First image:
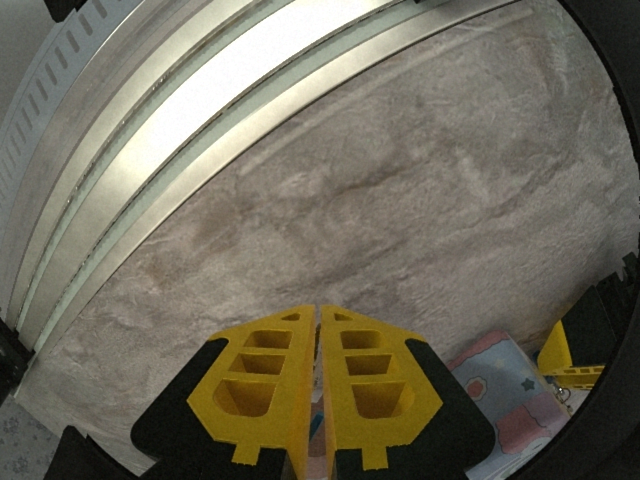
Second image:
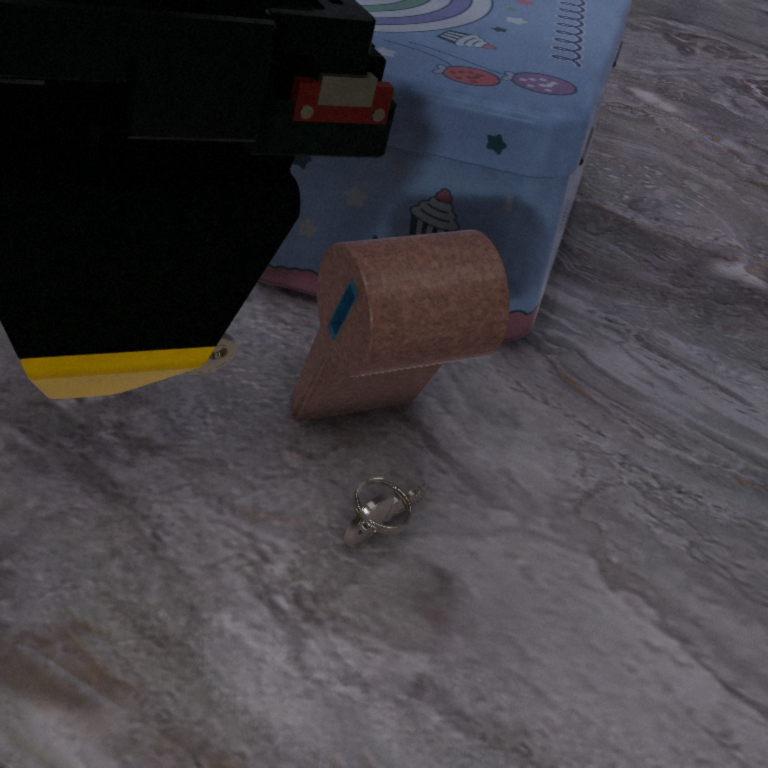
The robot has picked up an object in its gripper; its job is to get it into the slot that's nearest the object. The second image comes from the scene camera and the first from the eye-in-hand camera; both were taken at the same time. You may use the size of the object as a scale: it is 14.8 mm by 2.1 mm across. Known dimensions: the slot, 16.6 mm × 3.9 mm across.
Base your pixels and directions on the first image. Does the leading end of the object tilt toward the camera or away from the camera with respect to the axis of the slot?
Toward
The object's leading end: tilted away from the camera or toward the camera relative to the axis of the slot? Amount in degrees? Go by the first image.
14° toward
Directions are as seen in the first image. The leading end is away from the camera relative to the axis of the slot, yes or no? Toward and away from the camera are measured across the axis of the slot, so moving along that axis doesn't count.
Yes
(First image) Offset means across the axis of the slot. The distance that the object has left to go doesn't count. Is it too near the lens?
No
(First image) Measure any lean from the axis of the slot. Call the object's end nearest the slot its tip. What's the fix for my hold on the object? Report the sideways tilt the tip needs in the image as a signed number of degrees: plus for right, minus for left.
7°
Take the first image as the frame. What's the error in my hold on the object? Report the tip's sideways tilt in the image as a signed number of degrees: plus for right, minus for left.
-7°
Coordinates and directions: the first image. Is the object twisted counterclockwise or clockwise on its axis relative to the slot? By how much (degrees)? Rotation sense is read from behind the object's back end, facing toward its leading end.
4° counterclockwise
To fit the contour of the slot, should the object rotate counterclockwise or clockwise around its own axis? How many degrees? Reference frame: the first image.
4° clockwise
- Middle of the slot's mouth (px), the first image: (312, 428)
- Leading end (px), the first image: (312, 389)
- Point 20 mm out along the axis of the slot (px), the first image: (311, 407)
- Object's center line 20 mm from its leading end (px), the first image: (317, 350)
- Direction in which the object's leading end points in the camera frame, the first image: [-0.10, 0.98, 0.18]
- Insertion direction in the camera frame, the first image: [0.00, 0.91, 0.42]
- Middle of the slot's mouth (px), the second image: (342, 310)
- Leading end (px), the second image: (235, 344)
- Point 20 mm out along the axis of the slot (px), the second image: (259, 321)
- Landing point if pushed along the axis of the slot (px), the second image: (338, 330)
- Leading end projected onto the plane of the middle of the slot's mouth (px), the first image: (313, 418)
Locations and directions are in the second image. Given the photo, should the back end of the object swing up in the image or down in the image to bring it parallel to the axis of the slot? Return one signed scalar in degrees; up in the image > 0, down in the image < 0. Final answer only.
+8
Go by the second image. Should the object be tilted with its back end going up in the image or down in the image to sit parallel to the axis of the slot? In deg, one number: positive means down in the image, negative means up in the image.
-8
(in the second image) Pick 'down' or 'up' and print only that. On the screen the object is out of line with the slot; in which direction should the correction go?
up
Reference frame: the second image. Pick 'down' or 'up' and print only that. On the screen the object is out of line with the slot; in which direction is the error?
down
